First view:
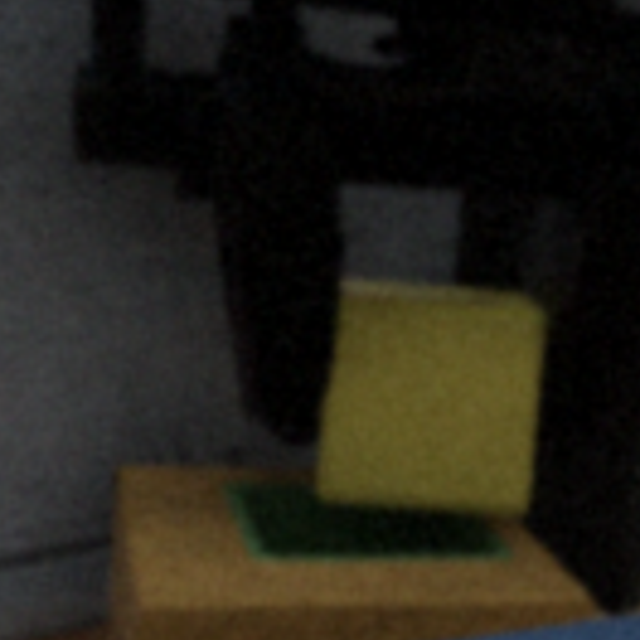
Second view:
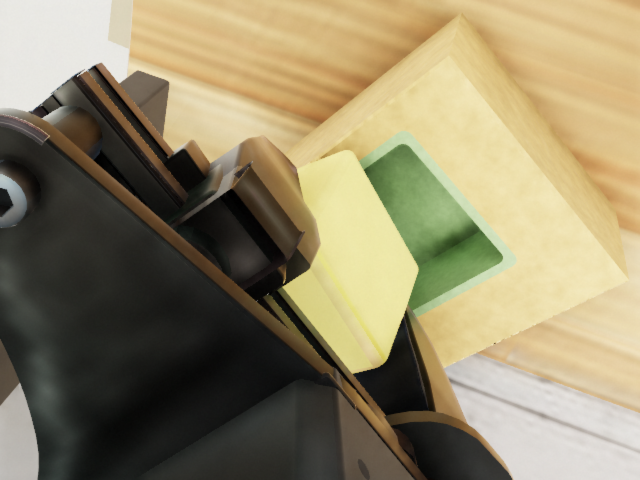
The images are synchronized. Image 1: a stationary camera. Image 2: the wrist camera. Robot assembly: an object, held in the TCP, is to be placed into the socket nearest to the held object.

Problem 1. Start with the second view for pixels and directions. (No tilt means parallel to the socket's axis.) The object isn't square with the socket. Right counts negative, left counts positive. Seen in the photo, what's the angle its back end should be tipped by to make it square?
-3°

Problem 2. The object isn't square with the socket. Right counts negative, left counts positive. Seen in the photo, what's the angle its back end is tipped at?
3°

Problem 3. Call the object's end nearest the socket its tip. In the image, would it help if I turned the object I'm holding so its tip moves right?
No

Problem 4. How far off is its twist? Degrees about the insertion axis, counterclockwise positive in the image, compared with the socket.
-13

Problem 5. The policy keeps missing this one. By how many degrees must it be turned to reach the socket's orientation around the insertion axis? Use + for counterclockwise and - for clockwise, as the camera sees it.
13°

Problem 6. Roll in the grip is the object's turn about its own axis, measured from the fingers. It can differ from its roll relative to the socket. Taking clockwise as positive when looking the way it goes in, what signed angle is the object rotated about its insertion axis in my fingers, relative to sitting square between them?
6°

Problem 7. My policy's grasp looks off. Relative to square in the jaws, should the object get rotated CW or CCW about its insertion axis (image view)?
CCW

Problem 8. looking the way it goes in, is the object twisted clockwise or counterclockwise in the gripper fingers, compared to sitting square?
clockwise

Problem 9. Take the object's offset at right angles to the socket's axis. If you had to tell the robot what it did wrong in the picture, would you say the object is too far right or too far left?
I'd say it's too far left.

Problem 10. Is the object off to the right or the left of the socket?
It's off to the left.

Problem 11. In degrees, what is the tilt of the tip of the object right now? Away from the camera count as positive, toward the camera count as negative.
-4°

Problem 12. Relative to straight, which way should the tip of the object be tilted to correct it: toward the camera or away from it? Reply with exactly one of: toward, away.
away

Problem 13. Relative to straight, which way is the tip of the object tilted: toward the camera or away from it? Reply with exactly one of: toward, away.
toward
